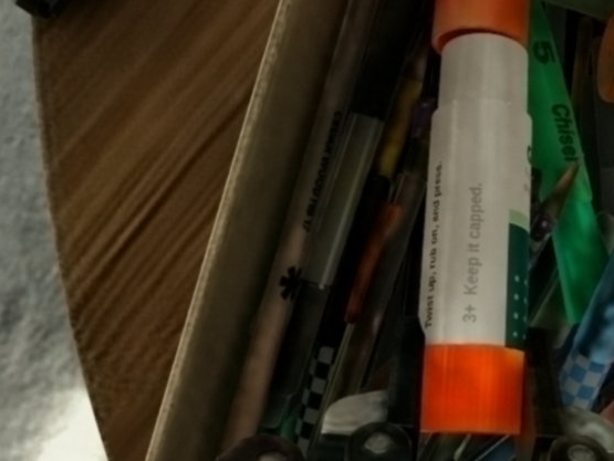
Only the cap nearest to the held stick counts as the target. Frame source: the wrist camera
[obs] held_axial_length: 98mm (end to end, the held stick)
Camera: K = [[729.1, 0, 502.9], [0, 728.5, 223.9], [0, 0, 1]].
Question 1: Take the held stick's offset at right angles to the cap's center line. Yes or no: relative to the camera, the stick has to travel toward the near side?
No
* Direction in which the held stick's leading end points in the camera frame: [0.03, -0.95, 0.30]
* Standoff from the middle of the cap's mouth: 3.6 mm
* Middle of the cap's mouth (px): [479, 47]
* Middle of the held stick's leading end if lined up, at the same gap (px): [478, 60]
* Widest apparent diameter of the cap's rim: 87 px
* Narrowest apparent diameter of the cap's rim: 36 px
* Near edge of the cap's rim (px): [480, 28]
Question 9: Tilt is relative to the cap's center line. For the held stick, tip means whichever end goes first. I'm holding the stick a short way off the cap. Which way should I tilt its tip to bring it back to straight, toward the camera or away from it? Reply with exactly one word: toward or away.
toward
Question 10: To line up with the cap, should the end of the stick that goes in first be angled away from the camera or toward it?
toward
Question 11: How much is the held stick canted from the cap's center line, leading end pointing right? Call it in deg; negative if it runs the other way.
-1
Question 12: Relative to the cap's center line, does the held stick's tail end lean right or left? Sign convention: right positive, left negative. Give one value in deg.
1
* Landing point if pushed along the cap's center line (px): [485, 44]
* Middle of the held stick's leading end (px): [484, 56]
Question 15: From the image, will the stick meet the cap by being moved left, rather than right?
Yes
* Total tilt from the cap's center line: 7°
